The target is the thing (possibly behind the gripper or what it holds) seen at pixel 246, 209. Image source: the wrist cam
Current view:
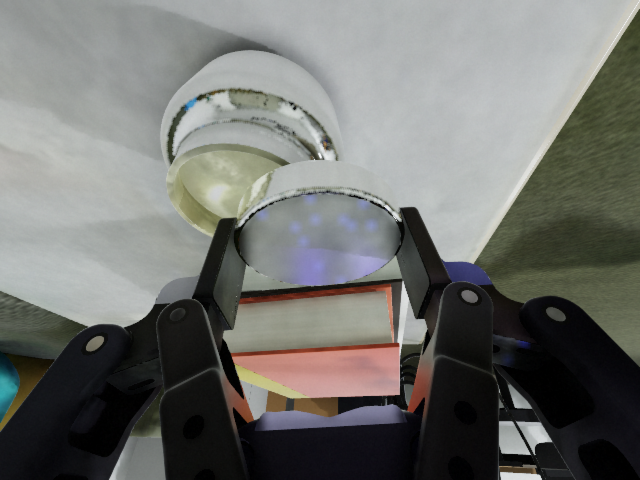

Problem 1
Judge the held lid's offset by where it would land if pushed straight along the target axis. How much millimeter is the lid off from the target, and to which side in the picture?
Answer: 29.8 mm to the right
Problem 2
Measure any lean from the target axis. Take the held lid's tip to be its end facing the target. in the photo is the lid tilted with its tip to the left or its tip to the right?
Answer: left
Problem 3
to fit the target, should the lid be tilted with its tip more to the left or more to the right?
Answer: right
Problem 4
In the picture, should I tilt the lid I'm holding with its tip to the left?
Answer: No
